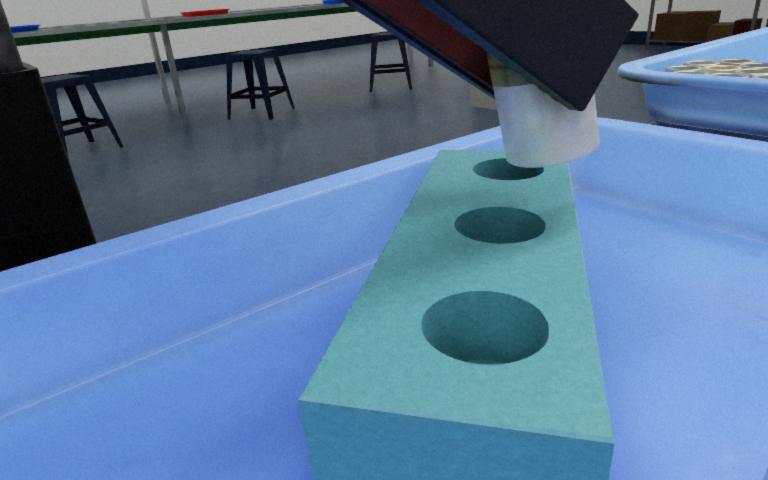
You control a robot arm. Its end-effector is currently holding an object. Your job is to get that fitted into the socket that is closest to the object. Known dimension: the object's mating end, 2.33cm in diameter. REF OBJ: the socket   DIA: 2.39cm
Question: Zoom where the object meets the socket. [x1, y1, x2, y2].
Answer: [450, 40, 730, 320]
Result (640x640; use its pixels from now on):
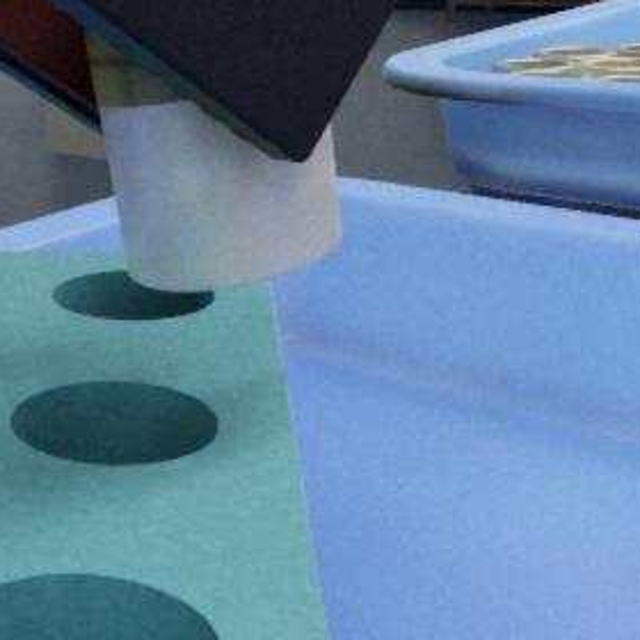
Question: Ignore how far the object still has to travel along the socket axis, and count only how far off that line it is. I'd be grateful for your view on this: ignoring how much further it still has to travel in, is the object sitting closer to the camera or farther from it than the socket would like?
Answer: farther
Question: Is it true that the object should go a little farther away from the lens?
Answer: No
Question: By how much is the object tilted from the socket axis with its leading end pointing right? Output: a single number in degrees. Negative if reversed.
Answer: 11
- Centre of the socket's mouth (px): x=113, y=420
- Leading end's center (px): x=233, y=254
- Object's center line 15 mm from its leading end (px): x=214, y=122
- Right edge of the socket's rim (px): x=220, y=424
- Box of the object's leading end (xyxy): [129, 218, 343, 293]
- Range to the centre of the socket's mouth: 14.4 cm
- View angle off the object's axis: 72 deg
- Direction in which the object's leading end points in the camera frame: [0.26, 0.88, 0.39]
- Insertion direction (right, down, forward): [0.07, 0.90, 0.43]
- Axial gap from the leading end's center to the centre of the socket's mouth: 17.8 mm
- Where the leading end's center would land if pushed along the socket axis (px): x=223, y=399
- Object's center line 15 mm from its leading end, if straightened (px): x=243, y=118
